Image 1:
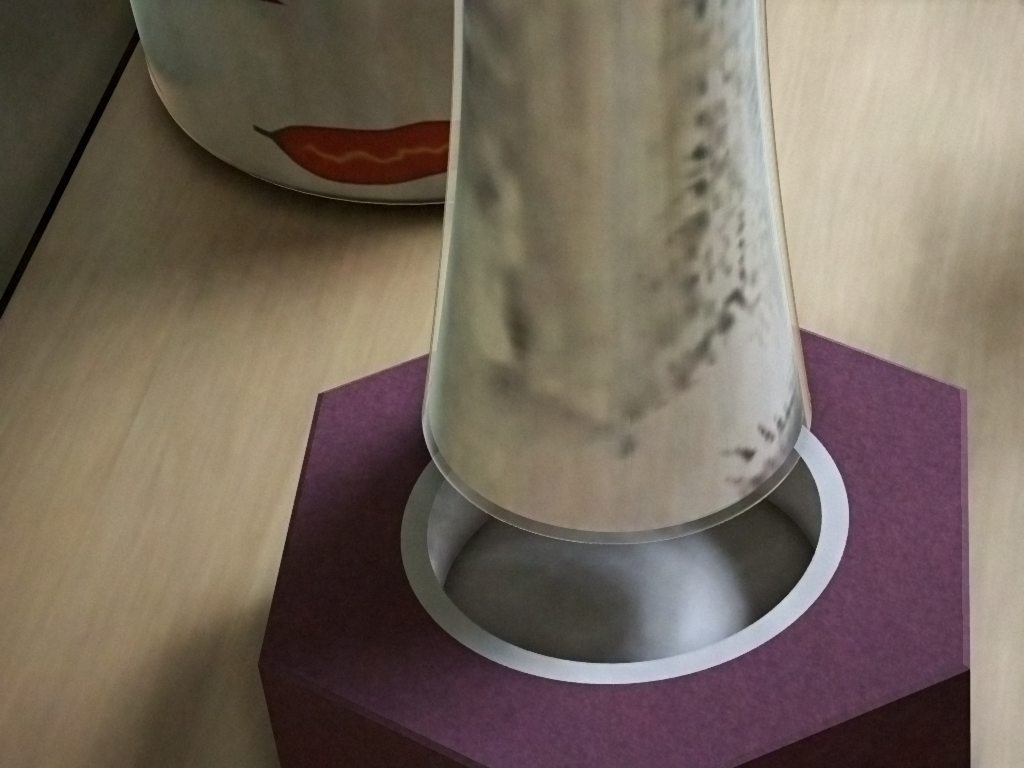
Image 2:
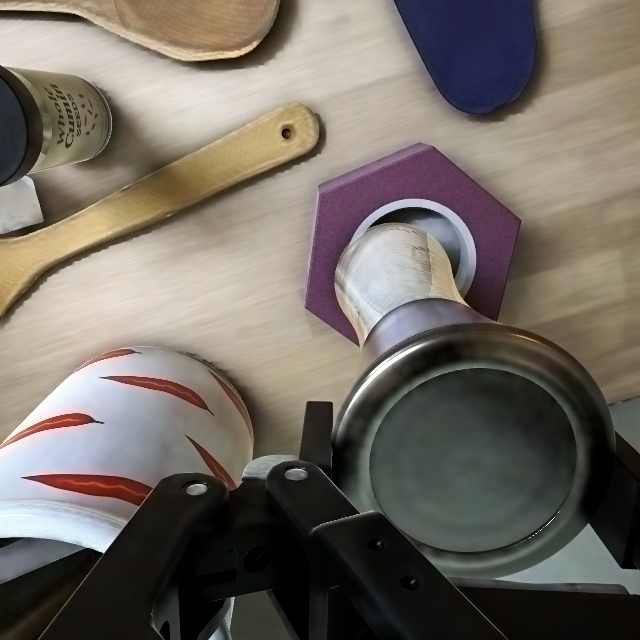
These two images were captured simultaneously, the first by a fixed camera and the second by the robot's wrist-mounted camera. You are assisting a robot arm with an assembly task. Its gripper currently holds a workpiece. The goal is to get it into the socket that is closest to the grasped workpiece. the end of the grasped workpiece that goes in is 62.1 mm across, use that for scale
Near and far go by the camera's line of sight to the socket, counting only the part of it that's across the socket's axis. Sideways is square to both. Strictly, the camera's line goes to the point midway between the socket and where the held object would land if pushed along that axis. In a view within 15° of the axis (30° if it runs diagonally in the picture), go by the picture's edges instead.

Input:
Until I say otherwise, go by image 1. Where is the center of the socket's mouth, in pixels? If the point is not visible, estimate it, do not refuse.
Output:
x=623, y=520

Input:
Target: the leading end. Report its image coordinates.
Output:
x=616, y=415

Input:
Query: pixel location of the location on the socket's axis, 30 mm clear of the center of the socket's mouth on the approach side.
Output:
x=608, y=378

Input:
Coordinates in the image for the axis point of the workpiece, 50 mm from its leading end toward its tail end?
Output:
x=611, y=162

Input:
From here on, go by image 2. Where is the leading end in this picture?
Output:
x=393, y=281

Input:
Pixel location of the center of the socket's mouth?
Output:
x=411, y=265

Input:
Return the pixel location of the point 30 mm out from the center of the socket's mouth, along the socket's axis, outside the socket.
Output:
x=421, y=279

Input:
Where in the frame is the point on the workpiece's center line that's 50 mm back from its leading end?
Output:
x=403, y=305

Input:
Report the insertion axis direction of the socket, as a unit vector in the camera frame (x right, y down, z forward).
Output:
[-0.02, -0.33, 0.94]

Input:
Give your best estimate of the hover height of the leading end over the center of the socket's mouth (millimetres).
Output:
11.0 mm

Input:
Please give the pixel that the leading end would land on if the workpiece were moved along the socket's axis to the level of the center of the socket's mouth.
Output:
x=390, y=275

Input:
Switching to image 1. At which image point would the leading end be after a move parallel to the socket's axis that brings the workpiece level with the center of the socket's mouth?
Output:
x=621, y=466

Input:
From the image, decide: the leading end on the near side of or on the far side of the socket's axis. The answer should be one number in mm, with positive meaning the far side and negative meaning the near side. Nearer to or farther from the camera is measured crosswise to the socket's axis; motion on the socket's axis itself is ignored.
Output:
12.6

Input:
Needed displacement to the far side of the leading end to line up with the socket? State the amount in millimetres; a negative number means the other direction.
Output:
-12.6

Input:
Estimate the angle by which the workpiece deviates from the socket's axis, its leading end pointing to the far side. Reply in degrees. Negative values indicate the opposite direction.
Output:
-1

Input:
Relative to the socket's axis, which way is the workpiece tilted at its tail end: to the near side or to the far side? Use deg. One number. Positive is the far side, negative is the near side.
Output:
1

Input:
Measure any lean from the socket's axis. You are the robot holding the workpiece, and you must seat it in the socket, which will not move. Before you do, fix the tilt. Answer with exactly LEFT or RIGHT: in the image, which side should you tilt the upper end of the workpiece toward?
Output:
LEFT
